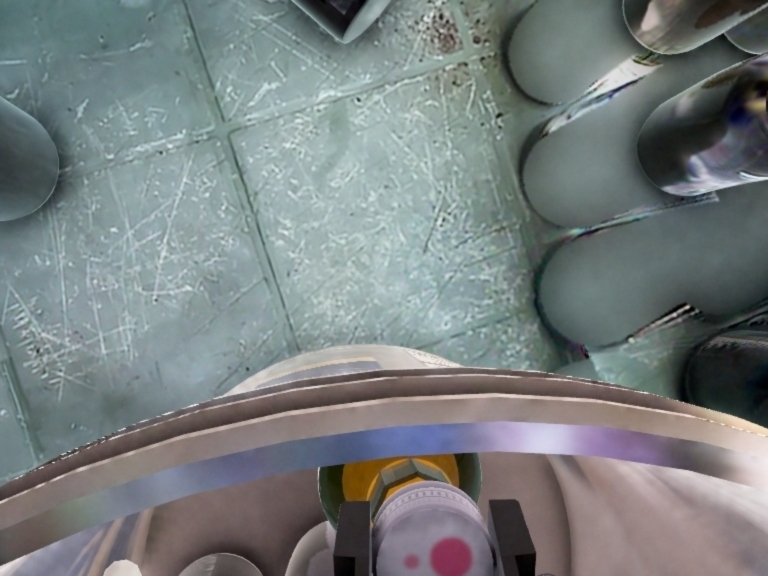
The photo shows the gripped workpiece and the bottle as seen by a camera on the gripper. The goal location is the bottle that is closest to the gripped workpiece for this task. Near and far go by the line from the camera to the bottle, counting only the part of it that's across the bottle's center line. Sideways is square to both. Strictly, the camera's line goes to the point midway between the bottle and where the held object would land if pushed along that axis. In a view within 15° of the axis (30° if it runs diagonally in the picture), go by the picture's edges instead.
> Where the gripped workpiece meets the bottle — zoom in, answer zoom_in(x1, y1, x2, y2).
zoom_in(310, 366, 520, 576)
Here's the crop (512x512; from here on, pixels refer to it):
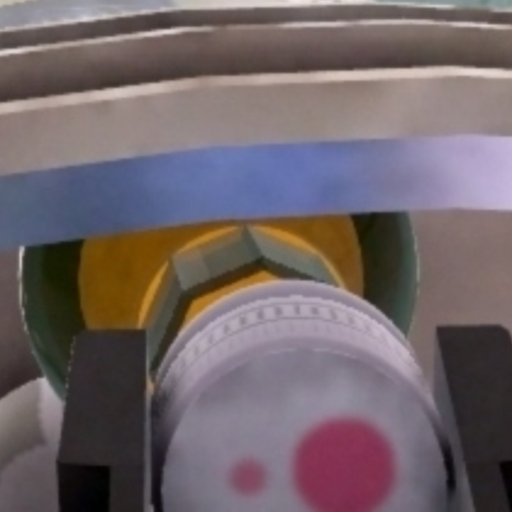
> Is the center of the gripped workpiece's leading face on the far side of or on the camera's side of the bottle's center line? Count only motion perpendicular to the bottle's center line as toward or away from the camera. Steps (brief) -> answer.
Leading end at (290, 419), bottle at (261, 370)
Gap along the axis ≈ 2.8 mm
Pushed straight on, it lands at (286, 410)
Its miss has a component of 46.8 px away from the camera
Scale that way ≈ 9.45 px/mm
Offset = 46.8 / 9.45 = 5.0 mm
So: far side
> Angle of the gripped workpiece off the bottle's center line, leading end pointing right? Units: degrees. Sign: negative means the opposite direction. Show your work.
Leading end at (290, 419)
10 mm back along its center line: (297, 456)
If it were straight, that would be at (306, 454)
The difference has a component of 9.1 px left
At about 10.32 px/mm, that's 9.1 / 10.32 = 0.9 mm
Its tail end leans asin(0.9 / 10) = 5° that way, so its leading end points right
So: 5
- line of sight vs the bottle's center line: 19 degrees
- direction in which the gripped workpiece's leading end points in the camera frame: [-0.01, -0.01, 1.00]
